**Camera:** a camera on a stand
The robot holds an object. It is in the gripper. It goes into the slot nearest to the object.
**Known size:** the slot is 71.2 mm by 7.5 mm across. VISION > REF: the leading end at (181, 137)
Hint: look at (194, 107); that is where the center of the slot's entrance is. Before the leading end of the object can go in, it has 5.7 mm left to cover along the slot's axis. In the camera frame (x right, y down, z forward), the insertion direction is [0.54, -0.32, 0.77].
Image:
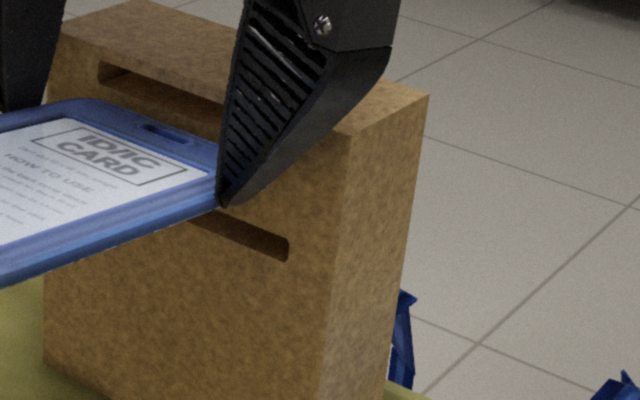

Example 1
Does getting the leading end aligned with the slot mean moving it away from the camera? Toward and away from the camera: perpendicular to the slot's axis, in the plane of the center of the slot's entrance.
No
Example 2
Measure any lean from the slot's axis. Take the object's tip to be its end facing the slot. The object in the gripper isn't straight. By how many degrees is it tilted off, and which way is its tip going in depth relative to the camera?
4°, tip away from the camera
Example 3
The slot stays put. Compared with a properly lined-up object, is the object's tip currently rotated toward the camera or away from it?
The tip is rotated 4° away from the camera.
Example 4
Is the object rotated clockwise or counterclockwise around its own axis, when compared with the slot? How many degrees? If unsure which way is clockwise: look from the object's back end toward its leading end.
0°
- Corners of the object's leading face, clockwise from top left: (99, 97), (271, 163), (268, 181), (97, 113)
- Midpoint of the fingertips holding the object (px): (115, 187)
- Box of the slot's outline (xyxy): [97, 59, 301, 159]
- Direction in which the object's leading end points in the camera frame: [0.52, -0.22, 0.82]
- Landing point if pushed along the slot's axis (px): (194, 131)
